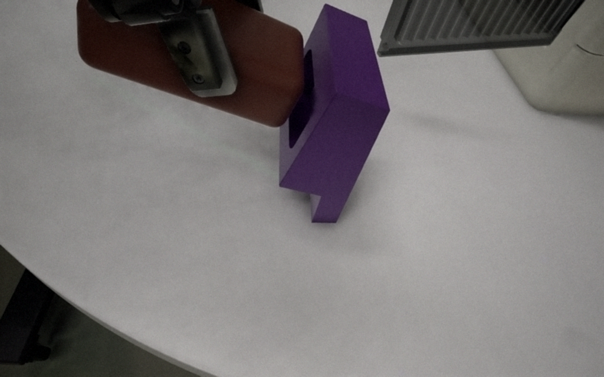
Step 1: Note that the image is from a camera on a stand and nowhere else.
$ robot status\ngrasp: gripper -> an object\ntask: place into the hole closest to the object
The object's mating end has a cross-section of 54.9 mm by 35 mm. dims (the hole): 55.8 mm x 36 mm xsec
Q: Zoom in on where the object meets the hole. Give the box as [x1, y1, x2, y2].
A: [80, 0, 370, 290]
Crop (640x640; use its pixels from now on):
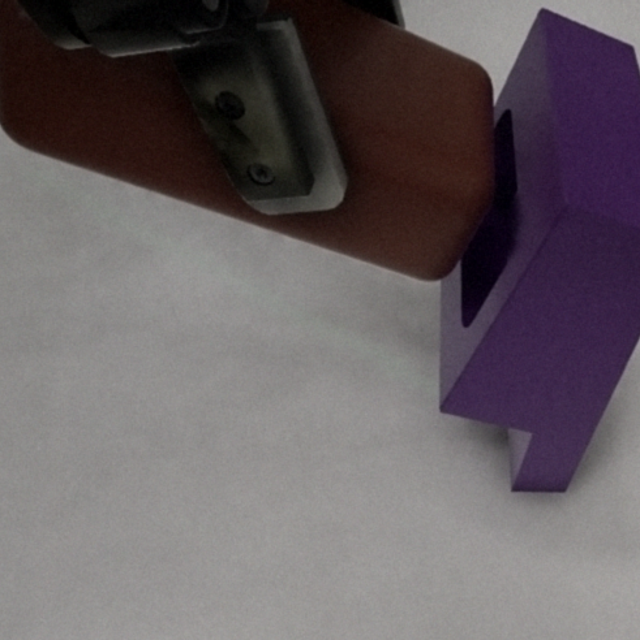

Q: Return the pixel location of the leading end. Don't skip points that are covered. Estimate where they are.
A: (474, 180)

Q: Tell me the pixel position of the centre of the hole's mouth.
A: (486, 216)

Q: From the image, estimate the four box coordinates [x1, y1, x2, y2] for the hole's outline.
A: [459, 96, 521, 341]

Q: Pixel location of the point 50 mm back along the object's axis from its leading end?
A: (273, 102)

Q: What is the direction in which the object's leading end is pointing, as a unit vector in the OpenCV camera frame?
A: [0.91, 0.25, 0.34]

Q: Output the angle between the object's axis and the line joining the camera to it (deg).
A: 76°

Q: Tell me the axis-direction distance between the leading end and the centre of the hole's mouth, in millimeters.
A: 6.6 mm

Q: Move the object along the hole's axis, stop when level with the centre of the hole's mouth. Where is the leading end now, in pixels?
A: (498, 188)

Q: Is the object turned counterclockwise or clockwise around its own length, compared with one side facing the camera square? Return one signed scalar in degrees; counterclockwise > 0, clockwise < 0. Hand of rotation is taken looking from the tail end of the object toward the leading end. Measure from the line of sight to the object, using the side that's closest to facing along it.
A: -34

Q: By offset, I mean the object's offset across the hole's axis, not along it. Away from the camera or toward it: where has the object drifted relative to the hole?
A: Toward it

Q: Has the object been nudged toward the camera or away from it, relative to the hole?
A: Toward it
